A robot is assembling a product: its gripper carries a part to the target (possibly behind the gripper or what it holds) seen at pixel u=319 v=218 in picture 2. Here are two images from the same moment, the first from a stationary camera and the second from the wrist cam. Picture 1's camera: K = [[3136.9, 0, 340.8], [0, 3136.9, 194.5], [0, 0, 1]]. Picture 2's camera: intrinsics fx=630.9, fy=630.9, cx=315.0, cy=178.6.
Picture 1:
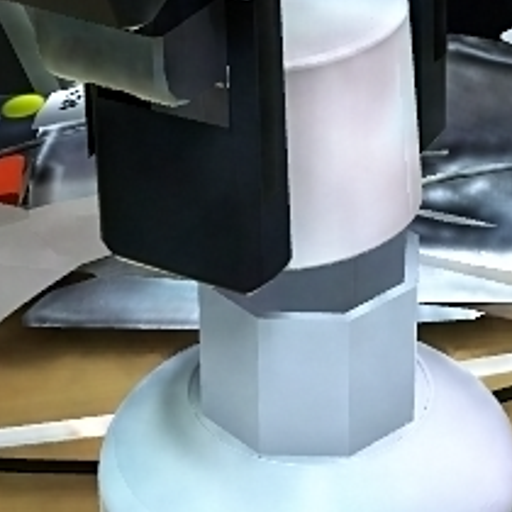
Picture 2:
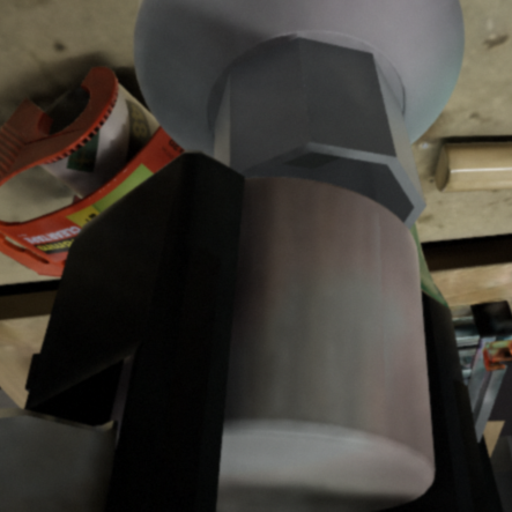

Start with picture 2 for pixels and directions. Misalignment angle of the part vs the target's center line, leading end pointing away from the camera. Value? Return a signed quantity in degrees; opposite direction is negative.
-2.5
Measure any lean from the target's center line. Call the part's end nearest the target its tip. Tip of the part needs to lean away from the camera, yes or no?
Yes
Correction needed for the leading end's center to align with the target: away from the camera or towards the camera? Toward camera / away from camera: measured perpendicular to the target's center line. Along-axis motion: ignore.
Towards
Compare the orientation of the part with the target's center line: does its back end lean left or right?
Left
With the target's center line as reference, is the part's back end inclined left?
Yes
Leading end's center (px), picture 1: [284, 205]
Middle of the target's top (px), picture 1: [309, 257]
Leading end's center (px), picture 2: [284, 258]
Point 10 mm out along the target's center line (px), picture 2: [327, 286]
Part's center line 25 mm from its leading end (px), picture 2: [267, 477]
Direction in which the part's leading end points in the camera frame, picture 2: [0.04, -0.78, 0.63]
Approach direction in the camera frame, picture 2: [-0.09, -0.74, 0.66]
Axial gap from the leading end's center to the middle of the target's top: 4.4 mm
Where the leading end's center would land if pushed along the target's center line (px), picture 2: [282, 229]
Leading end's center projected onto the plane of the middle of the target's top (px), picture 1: [284, 237]
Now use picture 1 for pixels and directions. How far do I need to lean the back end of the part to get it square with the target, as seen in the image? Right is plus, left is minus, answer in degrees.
4.4°
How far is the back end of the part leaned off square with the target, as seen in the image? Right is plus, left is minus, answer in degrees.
-4.4°
